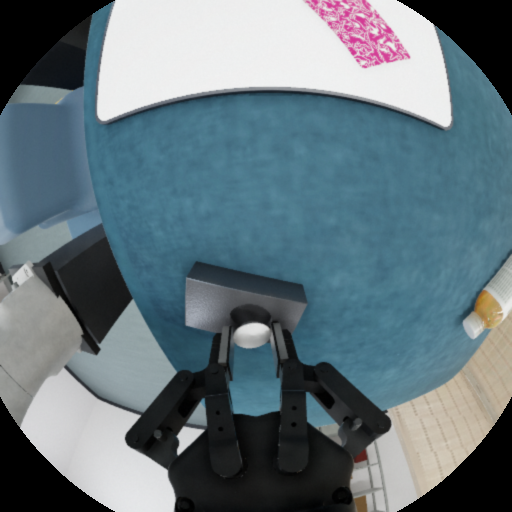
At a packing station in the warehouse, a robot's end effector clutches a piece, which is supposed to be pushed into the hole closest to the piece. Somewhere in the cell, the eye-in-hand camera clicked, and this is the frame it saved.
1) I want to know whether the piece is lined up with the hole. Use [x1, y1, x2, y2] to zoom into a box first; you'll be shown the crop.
[200, 260, 300, 360]
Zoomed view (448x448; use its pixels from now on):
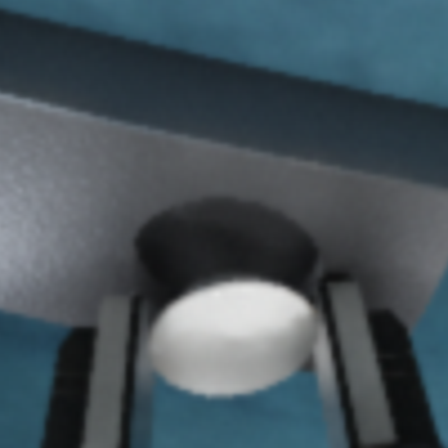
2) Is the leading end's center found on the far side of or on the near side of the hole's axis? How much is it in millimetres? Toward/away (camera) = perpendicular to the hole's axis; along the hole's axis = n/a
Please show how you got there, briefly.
Leading end at (228, 311), hole at (225, 270)
Gap along the axis ≈ 4.8 mm
Pushed straight in, it lands at (229, 291)
Its miss has a component of 20.2 px to the far side
Scale that way ≈ 3.94 px/mm
Offset = 20.2 / 3.94 = 5.1 mm
Answer: Far side, 5.1 mm
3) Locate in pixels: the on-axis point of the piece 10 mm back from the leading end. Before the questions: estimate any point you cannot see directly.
(236, 355)
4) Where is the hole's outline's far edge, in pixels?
(220, 332)
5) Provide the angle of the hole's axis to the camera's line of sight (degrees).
45 degrees
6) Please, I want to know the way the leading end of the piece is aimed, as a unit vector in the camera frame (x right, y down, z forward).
[-0.15, -0.45, 0.88]
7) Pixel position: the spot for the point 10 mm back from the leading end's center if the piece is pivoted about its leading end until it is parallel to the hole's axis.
(224, 355)
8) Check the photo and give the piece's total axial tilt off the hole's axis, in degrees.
11 degrees
